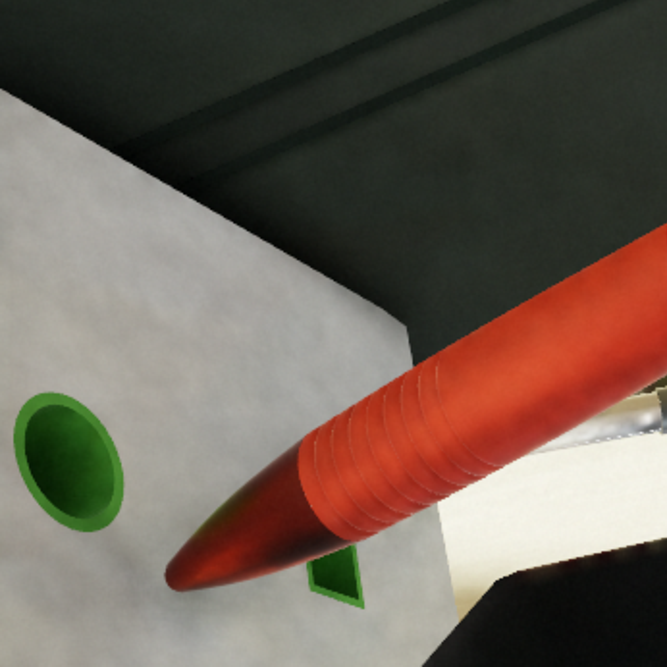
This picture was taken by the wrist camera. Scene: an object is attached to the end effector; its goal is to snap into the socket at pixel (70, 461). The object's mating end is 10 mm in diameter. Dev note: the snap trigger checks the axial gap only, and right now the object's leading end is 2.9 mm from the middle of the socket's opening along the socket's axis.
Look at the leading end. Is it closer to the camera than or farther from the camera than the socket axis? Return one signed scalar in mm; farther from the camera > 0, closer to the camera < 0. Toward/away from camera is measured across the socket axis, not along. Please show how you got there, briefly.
Leading end at (174,578), socket at (70,461)
Gap along the axis ≈ 2.9 mm
Pushed straight in, it lands at (147,593)
Its miss has a component of 10.3 px farther from the camera
Scale that way ≈ 7.3 px/mm
Offset = 10.3 / 7.3 = 1.4 mm
=> 1.4
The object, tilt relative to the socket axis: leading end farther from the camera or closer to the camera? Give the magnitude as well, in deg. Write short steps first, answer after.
If it were straight, the object would be seen about 57° from end-on
It's seen about 54° from end-on
Its back end leans 57 - 54 = 3° closer to the camera, so its leading end points farther from the camera
=> 3 deg farther
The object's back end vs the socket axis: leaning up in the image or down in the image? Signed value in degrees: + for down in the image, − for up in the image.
-1
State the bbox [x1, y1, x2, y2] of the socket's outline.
[24, 404, 114, 518]
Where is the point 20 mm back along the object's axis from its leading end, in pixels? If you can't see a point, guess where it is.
(359,473)
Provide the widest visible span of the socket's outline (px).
122
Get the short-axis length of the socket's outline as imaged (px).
79
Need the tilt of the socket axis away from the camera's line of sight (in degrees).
56
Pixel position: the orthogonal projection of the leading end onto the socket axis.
(98,446)
